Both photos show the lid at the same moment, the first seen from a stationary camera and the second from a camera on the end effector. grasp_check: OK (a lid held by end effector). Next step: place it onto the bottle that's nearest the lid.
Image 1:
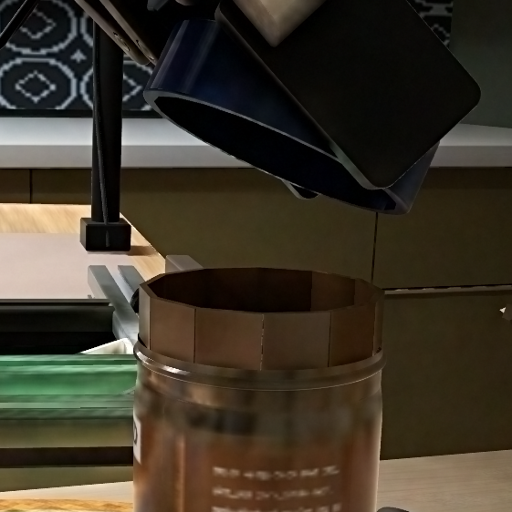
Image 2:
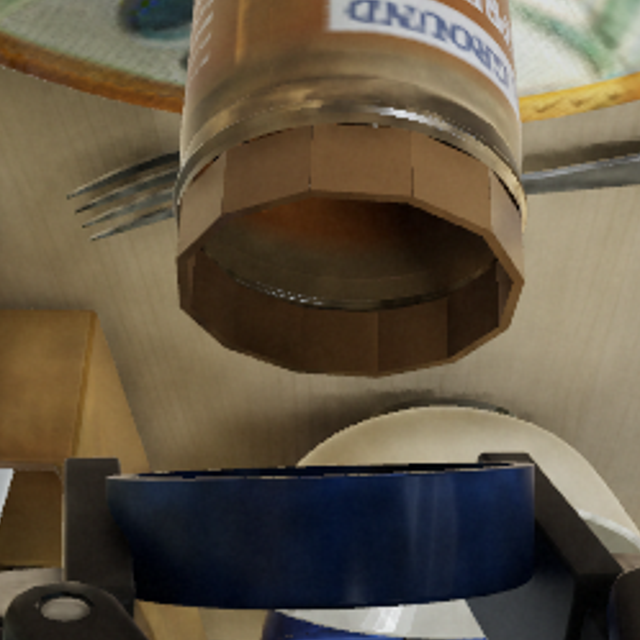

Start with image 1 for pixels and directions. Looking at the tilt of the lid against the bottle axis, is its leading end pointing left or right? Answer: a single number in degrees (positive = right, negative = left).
-22
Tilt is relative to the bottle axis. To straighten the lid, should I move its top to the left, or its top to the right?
Top to the left
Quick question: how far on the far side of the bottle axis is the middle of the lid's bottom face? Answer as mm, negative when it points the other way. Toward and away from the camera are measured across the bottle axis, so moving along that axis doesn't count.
-2
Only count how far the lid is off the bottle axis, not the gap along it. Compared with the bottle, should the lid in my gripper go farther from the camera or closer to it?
It should go farther from the camera.
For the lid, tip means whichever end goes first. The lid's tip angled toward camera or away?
toward
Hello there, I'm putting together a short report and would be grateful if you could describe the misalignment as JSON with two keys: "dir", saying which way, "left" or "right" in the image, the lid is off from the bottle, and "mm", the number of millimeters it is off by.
{"dir": "right", "mm": 1}
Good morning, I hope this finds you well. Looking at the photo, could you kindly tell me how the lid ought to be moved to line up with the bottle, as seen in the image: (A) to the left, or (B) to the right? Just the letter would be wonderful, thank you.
A
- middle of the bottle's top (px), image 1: x=261, y=286
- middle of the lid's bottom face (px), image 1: x=274, y=155
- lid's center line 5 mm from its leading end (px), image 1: x=285, y=129
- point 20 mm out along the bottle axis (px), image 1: x=266, y=176
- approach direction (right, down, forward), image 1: [-0.02, 0.97, 0.25]
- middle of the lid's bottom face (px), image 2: x=319, y=470
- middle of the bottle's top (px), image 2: x=347, y=296
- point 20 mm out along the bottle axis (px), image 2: x=342, y=440
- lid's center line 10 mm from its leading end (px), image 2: x=321, y=554
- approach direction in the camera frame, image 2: [0.14, -0.89, 0.43]
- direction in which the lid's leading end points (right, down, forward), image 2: [-0.03, -1.00, 0.04]
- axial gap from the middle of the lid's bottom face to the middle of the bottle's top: 24 mm
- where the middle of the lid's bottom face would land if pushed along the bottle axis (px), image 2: x=328, y=296
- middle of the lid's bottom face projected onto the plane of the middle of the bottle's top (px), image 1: x=267, y=288
